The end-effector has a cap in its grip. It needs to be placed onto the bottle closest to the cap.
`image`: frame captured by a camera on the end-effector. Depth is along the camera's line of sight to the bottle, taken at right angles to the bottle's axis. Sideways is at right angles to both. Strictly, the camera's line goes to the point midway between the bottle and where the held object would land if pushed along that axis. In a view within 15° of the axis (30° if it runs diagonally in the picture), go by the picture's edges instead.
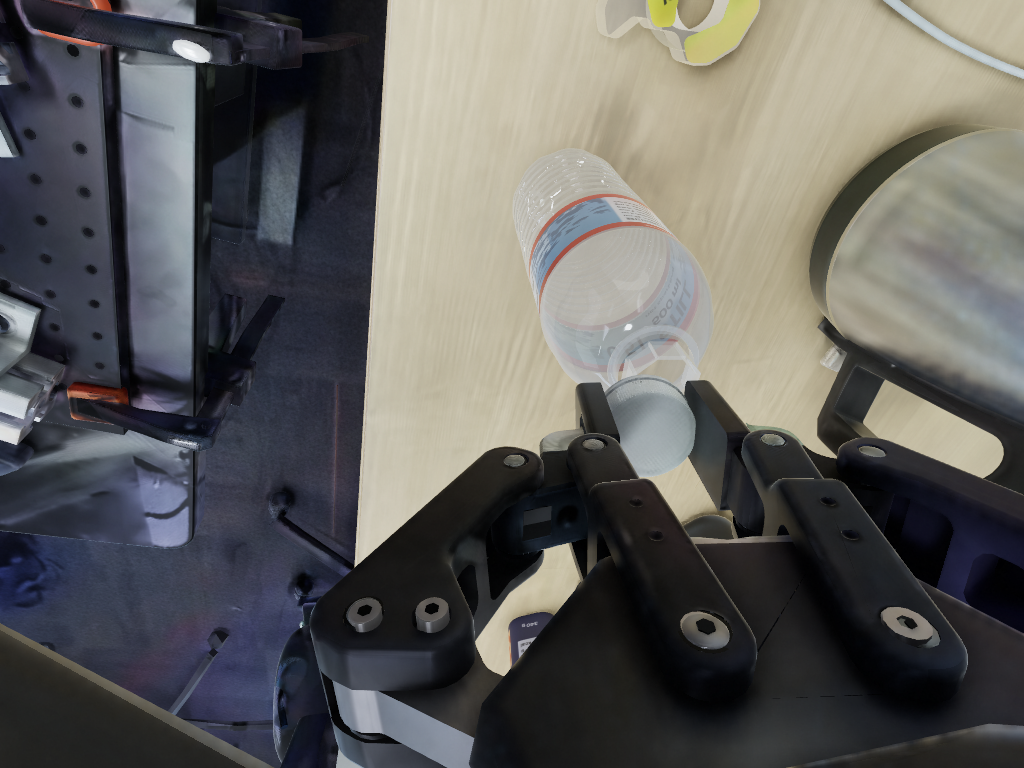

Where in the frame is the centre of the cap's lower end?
(640, 418)

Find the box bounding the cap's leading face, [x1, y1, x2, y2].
[593, 374, 688, 459]

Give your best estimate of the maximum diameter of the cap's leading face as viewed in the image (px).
97 px

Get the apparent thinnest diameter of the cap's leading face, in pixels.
84 px

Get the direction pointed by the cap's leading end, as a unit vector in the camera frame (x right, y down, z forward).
[0.02, -0.37, 0.93]

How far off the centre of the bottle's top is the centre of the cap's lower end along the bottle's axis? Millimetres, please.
9.3 mm

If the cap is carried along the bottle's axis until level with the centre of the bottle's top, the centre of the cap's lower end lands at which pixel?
(632, 400)

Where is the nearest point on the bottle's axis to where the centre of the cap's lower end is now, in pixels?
(673, 403)

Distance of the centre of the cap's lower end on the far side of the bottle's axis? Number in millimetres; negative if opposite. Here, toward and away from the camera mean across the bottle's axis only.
+0.1

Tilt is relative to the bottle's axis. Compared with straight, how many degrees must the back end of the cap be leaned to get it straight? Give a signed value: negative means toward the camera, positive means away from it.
+15°

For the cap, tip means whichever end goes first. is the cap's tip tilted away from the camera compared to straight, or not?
yes
